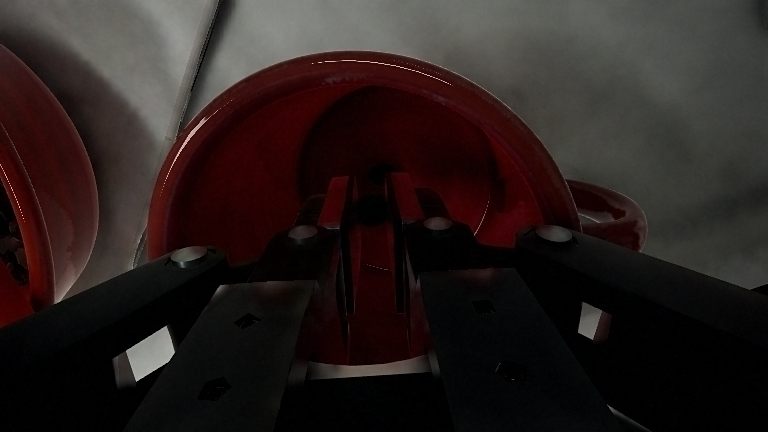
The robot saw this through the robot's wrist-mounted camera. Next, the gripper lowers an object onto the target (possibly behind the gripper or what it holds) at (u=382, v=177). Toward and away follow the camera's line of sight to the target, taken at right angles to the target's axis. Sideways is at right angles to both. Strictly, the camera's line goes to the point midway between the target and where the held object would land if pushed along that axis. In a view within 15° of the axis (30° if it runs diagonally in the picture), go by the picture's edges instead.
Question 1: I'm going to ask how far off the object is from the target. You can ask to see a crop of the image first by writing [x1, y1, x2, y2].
[330, 140, 430, 240]
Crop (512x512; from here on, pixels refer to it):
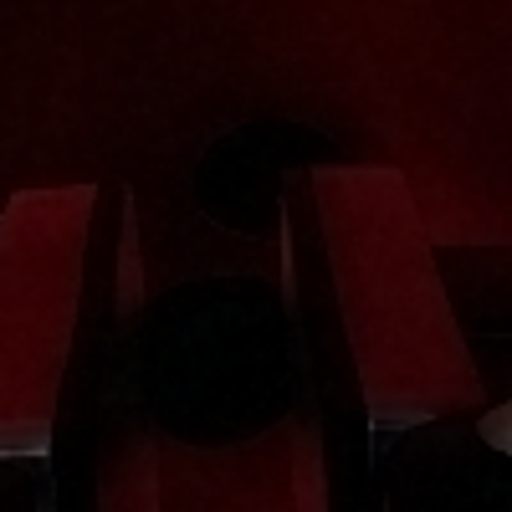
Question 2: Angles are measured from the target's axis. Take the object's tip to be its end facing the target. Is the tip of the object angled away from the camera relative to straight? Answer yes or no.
yes
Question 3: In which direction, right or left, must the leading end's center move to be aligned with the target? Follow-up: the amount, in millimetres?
Left, 2.2 mm
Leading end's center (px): (222,349)
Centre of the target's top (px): (267,190)
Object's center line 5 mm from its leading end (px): (216,364)
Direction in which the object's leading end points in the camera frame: [0.05, -0.18, 0.98]
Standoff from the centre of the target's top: 34.4 mm
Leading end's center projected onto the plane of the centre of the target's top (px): (300,193)
